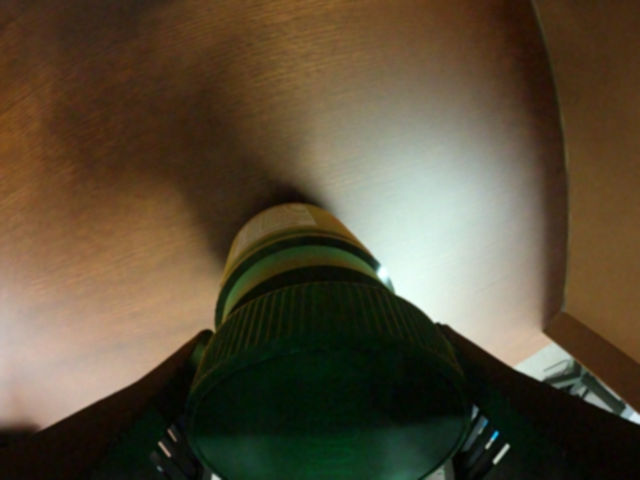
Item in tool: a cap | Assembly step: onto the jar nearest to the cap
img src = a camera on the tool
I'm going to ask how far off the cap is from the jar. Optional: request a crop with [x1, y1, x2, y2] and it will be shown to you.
[130, 130, 480, 480]
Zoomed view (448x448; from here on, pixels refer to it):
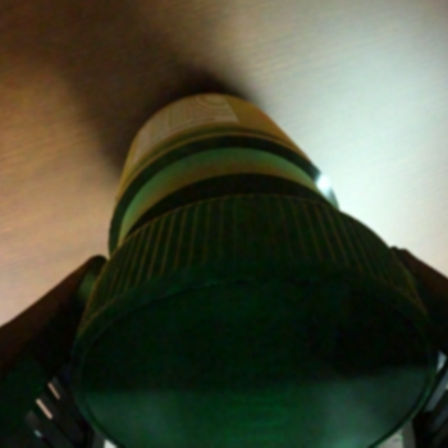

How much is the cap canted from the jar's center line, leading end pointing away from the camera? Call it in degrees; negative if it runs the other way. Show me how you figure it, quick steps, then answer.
Leading end at (252, 335)
20 mm back along its center line: (257, 413)
If it were straight, that would be at (272, 410)
The difference has a component of 0.0 px farther from the camera
At about 3.01 px/mm, that's 0.0 / 3.01 = 0.0 mm
Its back end leans asin(0.0 / 20) = 0° that way
Final answer: 0

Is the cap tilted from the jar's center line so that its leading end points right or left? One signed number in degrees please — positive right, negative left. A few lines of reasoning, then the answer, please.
Leading end at (252, 335)
20 mm back along its center line: (257, 413)
If it were straight, that would be at (272, 410)
The difference has a component of 15.6 px left
At about 5.8 px/mm, that's 15.6 / 5.8 = 2.7 mm
Its back end leans asin(2.7 / 20) = 8° that way, so its leading end points right
Final answer: 8

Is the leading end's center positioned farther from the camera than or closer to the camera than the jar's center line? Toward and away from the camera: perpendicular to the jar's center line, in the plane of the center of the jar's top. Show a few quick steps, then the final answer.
Leading end at (252, 335), jar at (239, 289)
Gap along the axis ≈ 15.4 mm
Pushed straight on, it lands at (240, 292)
Its miss has a component of 2.5 px farther from the camera
Scale that way ≈ 3.2 px/mm
Offset = 2.5 / 3.2 = 0.8 mm
Final answer: farther

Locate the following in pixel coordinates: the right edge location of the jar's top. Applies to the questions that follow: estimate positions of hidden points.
(358, 255)

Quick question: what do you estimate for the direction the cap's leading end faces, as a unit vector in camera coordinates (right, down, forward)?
[-0.03, -0.32, 0.95]
